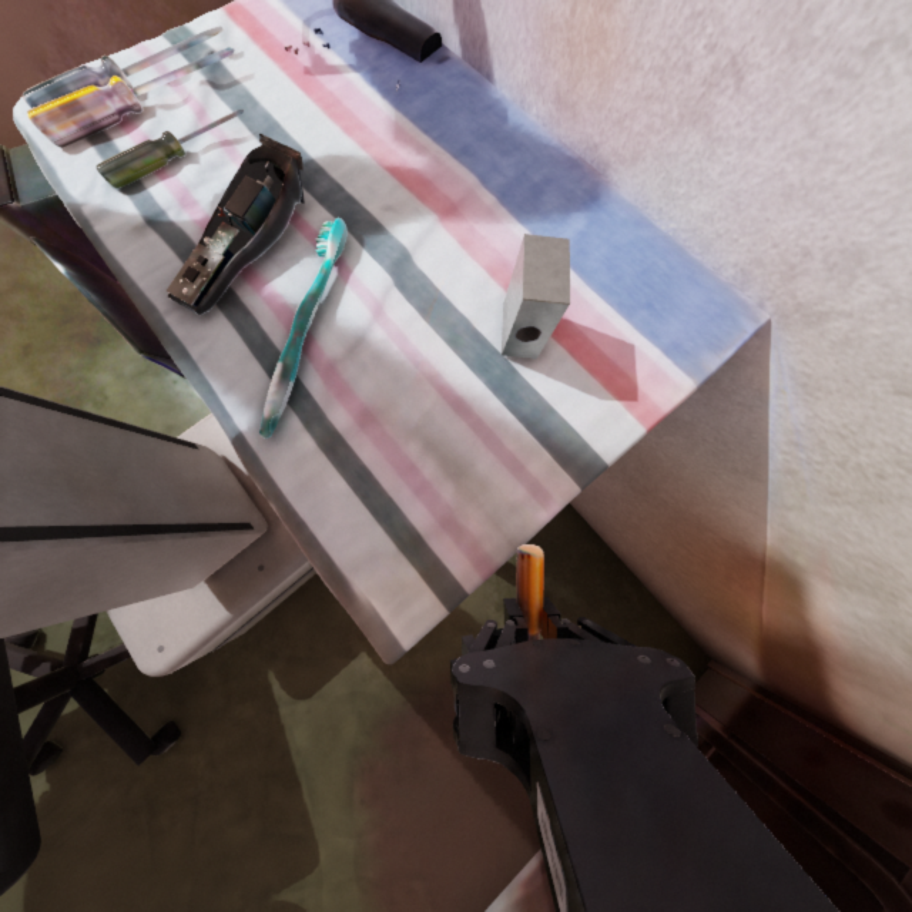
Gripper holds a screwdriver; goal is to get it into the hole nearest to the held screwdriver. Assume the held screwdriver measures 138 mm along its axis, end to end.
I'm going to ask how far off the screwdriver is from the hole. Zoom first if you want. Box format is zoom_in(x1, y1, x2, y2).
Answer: zoom_in(300, 240, 750, 690)
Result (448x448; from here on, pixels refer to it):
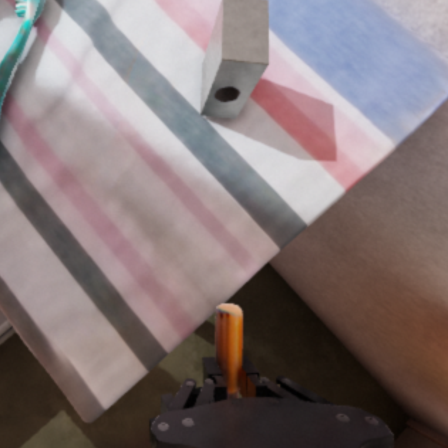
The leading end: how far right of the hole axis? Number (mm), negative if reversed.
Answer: +3
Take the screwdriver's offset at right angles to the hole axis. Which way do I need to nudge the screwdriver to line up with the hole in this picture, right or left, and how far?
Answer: Left, 3 mm
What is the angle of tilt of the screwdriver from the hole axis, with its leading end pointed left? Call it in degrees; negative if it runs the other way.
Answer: +1
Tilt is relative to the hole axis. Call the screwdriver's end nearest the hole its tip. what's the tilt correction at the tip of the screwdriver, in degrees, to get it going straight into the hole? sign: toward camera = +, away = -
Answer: -15°
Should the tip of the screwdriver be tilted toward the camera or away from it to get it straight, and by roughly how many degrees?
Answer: Away from the camera, 15°
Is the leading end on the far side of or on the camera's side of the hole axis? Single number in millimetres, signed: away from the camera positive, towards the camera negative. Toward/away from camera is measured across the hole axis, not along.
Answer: +2
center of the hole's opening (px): (227, 94)
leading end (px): (228, 305)
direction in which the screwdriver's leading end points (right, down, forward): [-0.01, -1.00, -0.04]
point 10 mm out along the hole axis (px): (226, 108)
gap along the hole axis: 135 mm
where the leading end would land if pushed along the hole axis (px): (232, 96)
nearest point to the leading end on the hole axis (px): (222, 304)
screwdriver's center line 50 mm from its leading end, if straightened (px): (227, 401)
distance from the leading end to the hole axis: 4 mm
